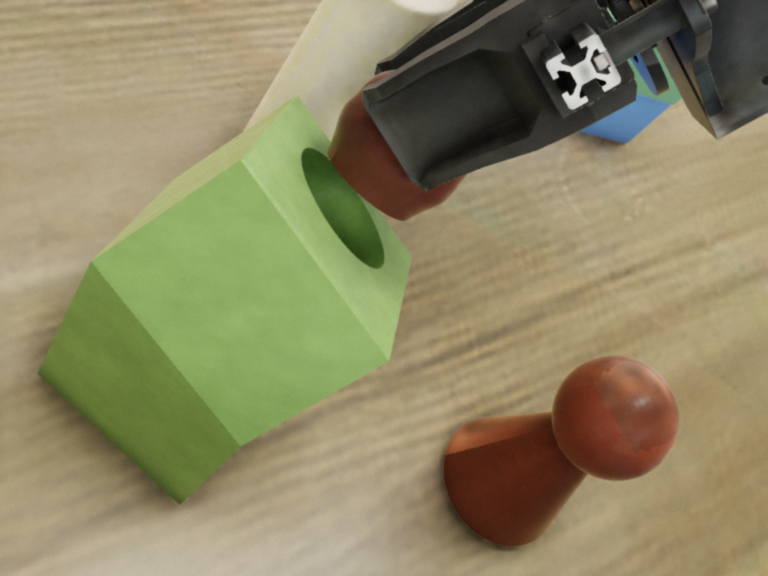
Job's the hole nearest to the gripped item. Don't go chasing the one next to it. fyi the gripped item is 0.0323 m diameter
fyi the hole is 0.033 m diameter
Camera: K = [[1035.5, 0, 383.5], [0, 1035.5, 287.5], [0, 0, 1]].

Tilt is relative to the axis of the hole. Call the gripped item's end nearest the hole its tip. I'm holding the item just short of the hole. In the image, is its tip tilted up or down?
Down

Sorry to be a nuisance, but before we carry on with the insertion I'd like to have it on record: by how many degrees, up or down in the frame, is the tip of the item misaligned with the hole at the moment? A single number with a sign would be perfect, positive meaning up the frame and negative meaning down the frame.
-15°

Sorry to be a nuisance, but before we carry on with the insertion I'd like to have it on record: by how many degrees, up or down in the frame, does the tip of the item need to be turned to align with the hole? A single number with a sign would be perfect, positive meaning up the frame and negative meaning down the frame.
+15°

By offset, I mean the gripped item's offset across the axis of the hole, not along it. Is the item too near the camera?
No

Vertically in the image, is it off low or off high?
High

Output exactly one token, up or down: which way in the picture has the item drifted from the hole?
up
